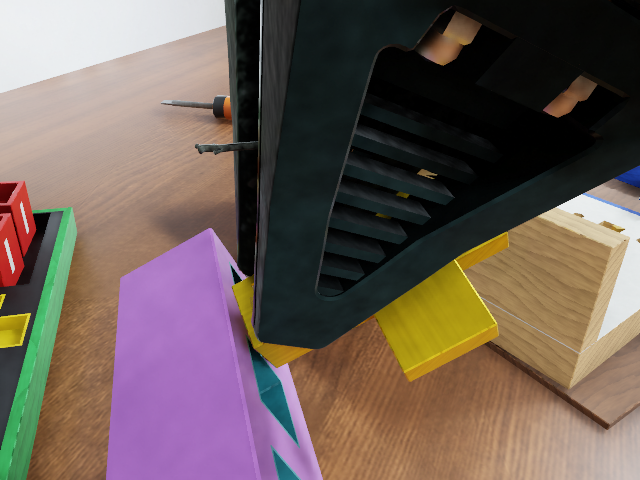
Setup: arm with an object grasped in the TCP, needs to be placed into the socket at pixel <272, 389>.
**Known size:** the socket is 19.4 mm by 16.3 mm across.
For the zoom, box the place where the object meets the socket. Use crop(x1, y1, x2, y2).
crop(110, 150, 440, 480)
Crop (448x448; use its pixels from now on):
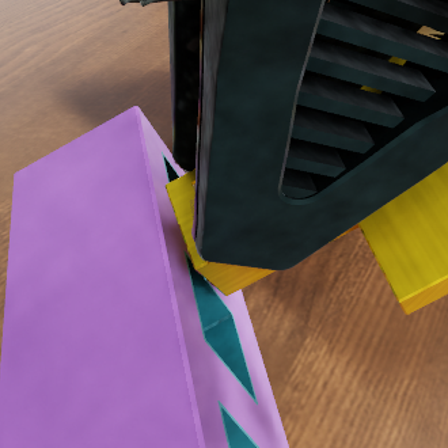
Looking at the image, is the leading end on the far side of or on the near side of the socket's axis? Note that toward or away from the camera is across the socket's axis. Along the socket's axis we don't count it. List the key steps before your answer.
Leading end at x=195, y=241, socket at x=220, y=325
Gap along the axis ≈ 3.0 mm
Pushed straight in, it lands at x=178, y=250
Its miss has a component of 2.3 px to the near side
Scale that way ≈ 1.37 px/mm
Offset = 2.3 / 1.37 = 1.7 mm
Final answer: Near side
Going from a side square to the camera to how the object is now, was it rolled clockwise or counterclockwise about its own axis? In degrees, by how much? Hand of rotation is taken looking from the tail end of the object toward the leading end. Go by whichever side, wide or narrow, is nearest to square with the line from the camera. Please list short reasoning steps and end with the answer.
Across its leading end, its midline runs from x=180, y=201 to x=210, y=284
Square to the camera, that would run from x=172, y=196 to x=218, y=286
So it's rolled about 31° clockwise
Final answer: Clockwise, 31 deg
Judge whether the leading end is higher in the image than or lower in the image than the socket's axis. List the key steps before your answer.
Leading end at x=195, y=241, socket at x=220, y=325
Gap along the axis ≈ 3.0 mm
Pushed straight in, it lands at x=178, y=250
Its miss has a component of 85.8 px toward the top of the picture
Scale that way ≈ 6.4 px/mm
Offset = 85.8 / 6.4 = 13.4 mm
Final answer: Higher
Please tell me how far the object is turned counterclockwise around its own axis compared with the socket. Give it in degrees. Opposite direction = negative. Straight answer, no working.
22
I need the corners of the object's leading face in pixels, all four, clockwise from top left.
x=163, y=184, x=196, y=216, x=226, y=297, x=194, y=270
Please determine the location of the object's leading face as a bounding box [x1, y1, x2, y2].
[163, 184, 226, 297]
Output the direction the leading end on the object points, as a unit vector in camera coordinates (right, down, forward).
[-0.88, 0.47, 0.04]
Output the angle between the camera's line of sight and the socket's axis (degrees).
78 deg
